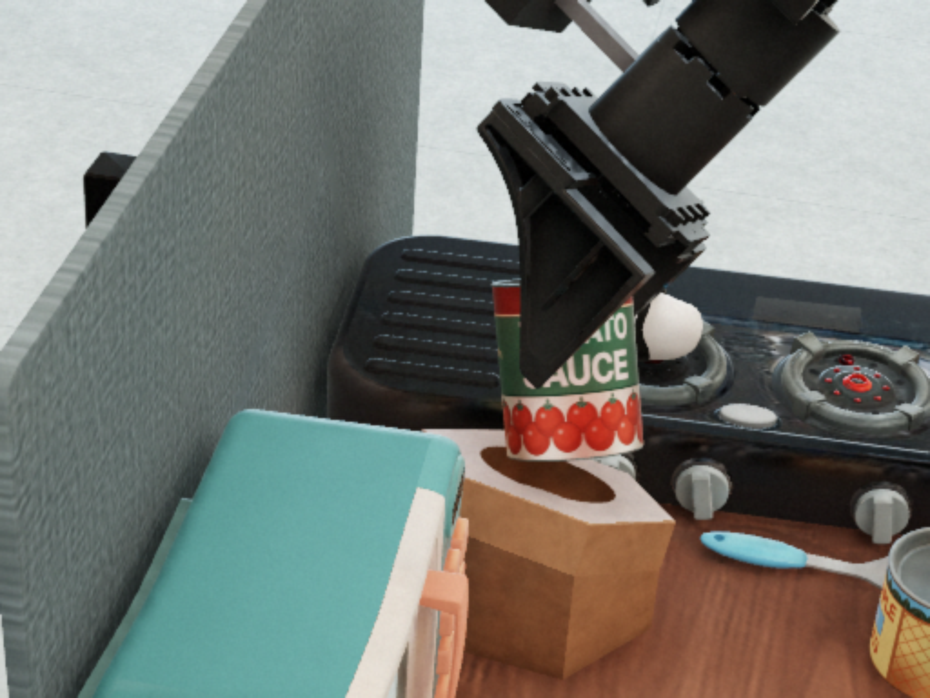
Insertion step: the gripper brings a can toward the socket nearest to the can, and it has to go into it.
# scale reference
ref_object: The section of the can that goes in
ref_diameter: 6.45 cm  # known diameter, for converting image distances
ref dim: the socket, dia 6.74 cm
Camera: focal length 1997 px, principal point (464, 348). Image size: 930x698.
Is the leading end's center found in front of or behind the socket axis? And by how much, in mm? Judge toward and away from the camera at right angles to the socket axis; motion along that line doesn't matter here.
Unclear from this view: probably between 14.0 mm in front and 0.0 mm. A closer look or another angle would help.
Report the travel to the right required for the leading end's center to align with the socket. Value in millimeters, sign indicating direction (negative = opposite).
-8.9
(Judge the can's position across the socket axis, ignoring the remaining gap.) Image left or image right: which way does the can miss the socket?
Image right
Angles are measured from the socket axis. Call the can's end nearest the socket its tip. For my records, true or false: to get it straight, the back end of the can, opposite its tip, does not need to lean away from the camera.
True
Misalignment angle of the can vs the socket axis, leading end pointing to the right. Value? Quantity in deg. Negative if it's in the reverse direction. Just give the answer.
22.8
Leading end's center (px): (575, 451)
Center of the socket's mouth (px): (547, 474)
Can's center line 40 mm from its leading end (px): (568, 366)
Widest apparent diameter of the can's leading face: 137 px
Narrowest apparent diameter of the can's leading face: 18 px
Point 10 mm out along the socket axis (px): (554, 454)
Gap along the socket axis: 15.4 mm
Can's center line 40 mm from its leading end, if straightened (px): (601, 372)
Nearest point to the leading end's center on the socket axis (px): (557, 444)
